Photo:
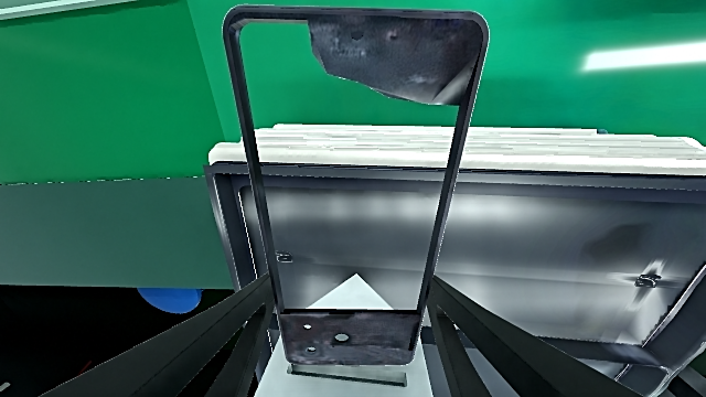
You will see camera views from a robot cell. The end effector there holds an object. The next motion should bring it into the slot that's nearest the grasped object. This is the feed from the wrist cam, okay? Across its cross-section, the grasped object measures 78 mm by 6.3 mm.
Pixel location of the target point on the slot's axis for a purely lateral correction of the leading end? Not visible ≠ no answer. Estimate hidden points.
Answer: [345, 356]
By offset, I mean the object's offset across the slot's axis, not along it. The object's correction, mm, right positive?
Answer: -2.4 mm
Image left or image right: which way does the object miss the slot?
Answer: Image right
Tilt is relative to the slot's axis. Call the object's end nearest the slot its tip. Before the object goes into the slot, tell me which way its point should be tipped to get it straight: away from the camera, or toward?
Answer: Toward
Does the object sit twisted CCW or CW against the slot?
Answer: It sits twisted 5° CCW.
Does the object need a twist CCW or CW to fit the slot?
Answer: It needs a 5° twist CW.
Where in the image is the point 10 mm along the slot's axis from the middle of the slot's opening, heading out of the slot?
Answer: [345, 363]
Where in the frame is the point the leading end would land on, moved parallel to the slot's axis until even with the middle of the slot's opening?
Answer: [349, 377]
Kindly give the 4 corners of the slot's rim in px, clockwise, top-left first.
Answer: [290, 360], [405, 372], [407, 387], [285, 373]
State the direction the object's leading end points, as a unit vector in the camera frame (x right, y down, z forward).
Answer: [-0.02, 0.91, 0.41]
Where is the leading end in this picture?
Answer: [349, 360]
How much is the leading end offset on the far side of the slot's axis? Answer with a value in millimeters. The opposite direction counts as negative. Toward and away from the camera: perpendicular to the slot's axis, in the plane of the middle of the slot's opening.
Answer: -2.5
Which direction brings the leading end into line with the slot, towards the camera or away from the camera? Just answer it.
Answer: away
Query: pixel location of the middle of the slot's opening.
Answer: [346, 373]
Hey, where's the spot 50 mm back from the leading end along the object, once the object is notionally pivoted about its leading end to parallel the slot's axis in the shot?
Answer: [349, 301]
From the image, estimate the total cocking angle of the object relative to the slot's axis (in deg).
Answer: 3 degrees
